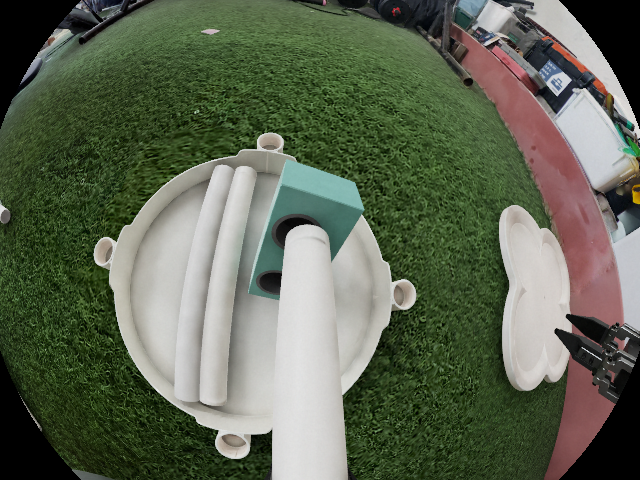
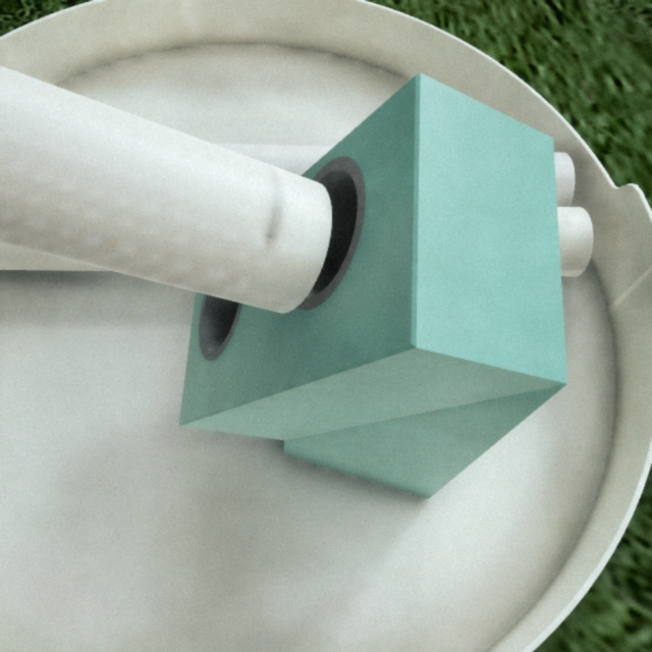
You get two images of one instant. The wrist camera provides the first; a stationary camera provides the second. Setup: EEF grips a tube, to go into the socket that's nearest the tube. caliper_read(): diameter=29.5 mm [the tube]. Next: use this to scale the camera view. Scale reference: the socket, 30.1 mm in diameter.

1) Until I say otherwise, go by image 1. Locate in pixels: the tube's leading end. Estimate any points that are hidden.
[307, 241]

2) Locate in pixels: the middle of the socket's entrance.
[297, 234]

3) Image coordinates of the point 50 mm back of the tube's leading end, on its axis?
[307, 304]

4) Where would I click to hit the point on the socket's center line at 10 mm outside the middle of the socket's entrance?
[296, 244]

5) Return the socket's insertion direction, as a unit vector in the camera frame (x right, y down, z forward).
[-0.04, -0.67, 0.74]

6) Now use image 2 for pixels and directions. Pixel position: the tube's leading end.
[297, 248]

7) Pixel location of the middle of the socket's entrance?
[321, 233]

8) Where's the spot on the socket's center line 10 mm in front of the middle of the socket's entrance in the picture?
[282, 221]

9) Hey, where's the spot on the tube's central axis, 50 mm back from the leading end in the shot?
[59, 174]

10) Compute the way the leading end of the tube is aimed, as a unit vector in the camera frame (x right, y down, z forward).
[0.86, 0.21, 0.47]

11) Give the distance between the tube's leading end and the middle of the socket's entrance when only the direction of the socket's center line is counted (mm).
7.0 mm

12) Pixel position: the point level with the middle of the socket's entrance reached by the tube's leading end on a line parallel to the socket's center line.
[325, 256]

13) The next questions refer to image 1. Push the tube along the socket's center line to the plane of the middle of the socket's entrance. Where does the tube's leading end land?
[307, 234]

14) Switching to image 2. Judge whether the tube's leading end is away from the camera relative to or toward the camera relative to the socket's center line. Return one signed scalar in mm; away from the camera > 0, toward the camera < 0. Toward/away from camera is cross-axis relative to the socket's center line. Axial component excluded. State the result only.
-5.4

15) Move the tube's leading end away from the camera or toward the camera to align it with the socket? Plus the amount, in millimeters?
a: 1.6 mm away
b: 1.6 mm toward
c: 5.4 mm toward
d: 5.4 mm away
d

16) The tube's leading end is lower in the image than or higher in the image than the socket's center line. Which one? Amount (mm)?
lower, 4.7 mm

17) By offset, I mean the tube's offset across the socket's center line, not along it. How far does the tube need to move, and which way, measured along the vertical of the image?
4.7 mm toward the top
